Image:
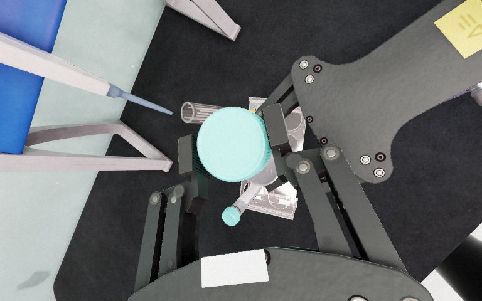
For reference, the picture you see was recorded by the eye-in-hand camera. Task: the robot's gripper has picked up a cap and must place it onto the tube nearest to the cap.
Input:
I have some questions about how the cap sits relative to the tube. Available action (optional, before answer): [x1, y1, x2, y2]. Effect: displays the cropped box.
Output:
[160, 90, 300, 230]
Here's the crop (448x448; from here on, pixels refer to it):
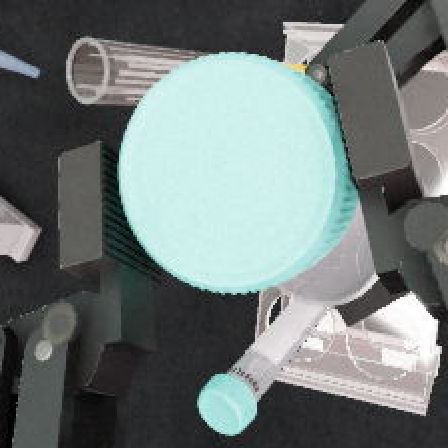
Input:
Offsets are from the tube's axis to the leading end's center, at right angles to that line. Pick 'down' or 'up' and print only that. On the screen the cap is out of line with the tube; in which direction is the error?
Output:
up
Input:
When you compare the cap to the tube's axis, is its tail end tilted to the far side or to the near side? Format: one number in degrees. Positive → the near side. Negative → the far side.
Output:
+4
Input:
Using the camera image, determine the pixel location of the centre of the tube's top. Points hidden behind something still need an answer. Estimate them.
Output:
[318, 238]
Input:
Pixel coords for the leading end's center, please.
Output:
[251, 173]
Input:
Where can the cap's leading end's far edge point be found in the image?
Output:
[154, 201]
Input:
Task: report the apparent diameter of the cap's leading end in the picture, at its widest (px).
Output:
220 px
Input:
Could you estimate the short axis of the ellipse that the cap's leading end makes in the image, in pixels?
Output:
209 px
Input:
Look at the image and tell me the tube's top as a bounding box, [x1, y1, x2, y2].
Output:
[254, 170, 387, 307]
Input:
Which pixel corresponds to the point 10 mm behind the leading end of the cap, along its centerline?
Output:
[231, 174]
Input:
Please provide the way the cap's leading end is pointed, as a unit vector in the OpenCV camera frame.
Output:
[0.27, -0.04, 0.96]
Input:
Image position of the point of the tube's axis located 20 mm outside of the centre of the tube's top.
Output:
[289, 252]
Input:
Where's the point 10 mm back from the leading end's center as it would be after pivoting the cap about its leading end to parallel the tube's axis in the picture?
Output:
[226, 175]
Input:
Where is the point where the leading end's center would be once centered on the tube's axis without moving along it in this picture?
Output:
[268, 263]
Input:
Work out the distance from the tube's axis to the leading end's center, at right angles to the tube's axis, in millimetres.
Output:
14 mm
